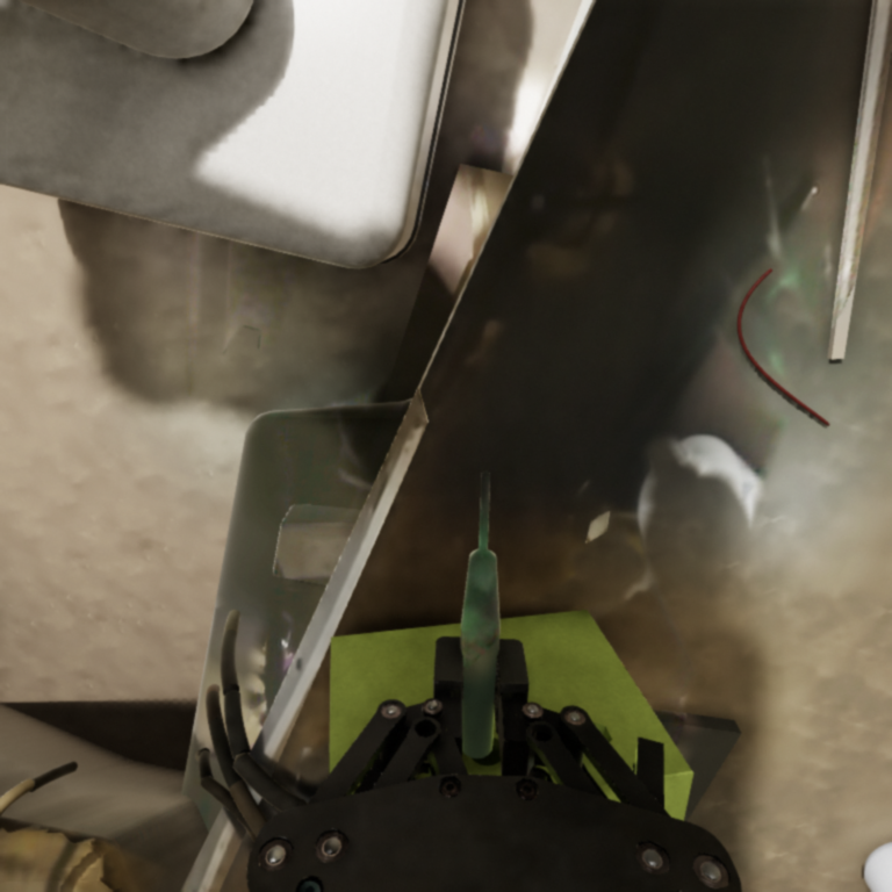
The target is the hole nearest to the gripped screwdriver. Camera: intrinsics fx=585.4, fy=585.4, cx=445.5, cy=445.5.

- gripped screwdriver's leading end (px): [476, 747]
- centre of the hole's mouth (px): [486, 750]
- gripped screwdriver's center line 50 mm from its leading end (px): [481, 612]
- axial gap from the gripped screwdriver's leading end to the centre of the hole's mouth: 6.4 mm
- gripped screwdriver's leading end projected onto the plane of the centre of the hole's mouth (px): [475, 762]
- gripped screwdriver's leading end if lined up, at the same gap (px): [486, 734]
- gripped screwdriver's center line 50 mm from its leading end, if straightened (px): [480, 612]
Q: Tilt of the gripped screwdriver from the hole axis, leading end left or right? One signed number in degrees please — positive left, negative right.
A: 0
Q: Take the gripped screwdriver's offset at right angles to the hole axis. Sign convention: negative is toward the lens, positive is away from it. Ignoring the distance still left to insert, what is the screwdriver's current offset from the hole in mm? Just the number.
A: -5.1
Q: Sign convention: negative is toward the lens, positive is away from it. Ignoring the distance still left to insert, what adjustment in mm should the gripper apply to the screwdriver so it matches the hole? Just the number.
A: 5.1
